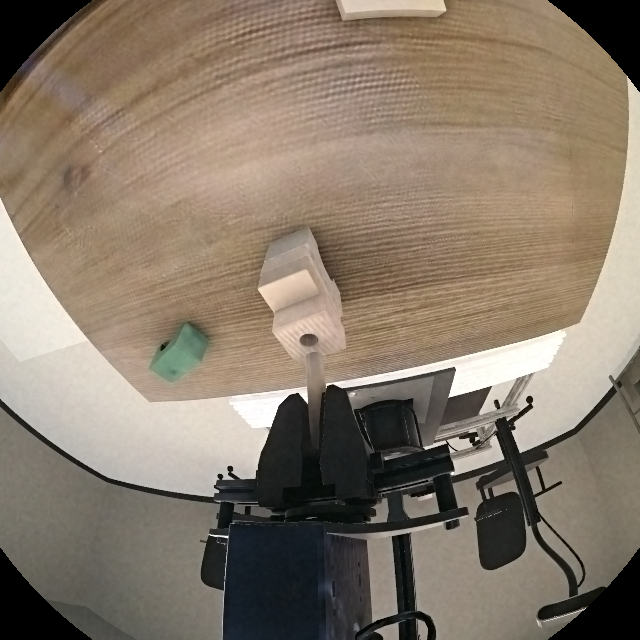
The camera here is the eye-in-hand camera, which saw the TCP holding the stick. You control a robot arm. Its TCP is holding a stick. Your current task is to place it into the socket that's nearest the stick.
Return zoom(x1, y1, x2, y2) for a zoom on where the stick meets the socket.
zoom(260, 320, 370, 430)
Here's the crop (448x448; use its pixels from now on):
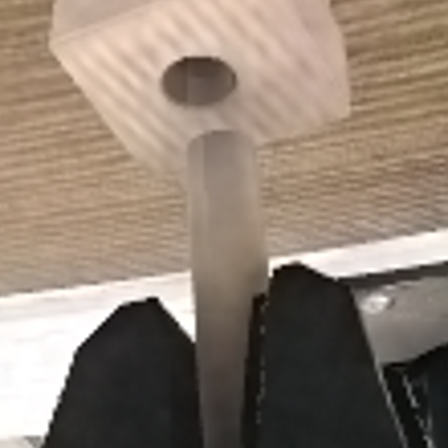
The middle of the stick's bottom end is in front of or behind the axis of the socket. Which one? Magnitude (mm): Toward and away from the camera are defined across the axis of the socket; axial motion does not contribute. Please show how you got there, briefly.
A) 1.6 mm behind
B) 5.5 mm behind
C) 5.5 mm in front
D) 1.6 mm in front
Leading end at (220, 149), socket at (199, 85)
Gap along the axis ≈ 6.2 mm
Pushed straight in, it lands at (219, 114)
Its miss has a component of 29.0 px away from the viewer
Scale that way ≈ 5.32 px/mm
Offset = 29.0 / 5.32 = 5.5 mm
Answer: B
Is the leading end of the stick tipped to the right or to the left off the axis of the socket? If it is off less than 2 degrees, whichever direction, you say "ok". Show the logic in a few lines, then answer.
Leading end at (220, 149)
30 mm back along its center line: (238, 365)
If it were straight, that would be at (224, 352)
The difference has a component of 14.0 px to the right
At about 8.98 px/mm, that's 14.0 / 8.98 = 1.6 mm
Its tail end leans asin(1.6 / 30) = 3° that way, so its leading end points to the left
Answer: Left
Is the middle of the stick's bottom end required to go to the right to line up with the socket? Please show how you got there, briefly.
Leading end at (220, 149), socket at (199, 85)
Gap along the axis ≈ 6.2 mm
Pushed straight in, it lands at (219, 114)
Its miss has a component of 20.2 px to the right
Scale that way ≈ 7.71 px/mm
Offset = 20.2 / 7.71 = 2.6 mm
Answer: No
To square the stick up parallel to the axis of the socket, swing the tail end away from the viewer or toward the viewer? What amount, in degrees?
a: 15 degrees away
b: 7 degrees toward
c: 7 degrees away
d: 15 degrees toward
b
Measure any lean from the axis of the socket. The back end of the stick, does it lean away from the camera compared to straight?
Yes
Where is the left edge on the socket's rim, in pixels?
(161, 85)
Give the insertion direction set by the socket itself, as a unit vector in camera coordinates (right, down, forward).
[-0.03, -0.66, 0.75]
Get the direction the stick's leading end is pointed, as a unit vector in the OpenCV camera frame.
[-0.08, -0.74, 0.67]
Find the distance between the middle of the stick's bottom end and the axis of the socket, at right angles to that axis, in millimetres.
6.0
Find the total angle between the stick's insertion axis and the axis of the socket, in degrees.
7
